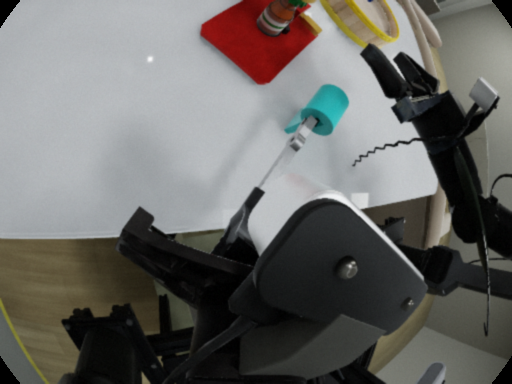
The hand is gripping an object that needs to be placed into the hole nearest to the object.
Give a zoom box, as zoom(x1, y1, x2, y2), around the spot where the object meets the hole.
zoom(270, 60, 370, 160)
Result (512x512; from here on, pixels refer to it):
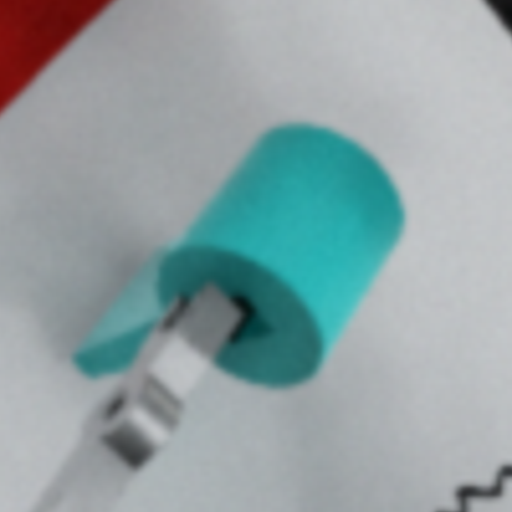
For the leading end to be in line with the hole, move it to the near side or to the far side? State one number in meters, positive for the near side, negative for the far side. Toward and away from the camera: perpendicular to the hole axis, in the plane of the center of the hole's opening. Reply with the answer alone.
-0.0021
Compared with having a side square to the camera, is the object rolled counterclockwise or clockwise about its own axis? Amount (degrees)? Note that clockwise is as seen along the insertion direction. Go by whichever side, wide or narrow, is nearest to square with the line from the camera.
Hard to tell from this view: somewhere between 26° clockwise and 8° counterclockwise. A closer look or another angle would help.
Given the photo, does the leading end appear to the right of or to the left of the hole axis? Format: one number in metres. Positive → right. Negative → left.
-0.0064
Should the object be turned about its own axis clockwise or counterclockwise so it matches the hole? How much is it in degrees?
Unclear from this view: somewhere between 33° clockwise and 1° counterclockwise. A closer look or another angle would help.
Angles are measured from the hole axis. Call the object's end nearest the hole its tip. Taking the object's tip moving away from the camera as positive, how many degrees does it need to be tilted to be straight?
6°
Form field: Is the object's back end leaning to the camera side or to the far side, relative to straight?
The back end leans 6° to the far side.
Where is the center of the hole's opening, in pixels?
[237, 319]
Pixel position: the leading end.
[211, 303]
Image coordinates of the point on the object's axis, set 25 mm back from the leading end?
[151, 391]
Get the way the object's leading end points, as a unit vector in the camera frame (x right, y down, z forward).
[0.57, -0.82, 0.10]
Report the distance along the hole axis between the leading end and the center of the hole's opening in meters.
0.0021 m
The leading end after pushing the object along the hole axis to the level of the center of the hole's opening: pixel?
[215, 297]
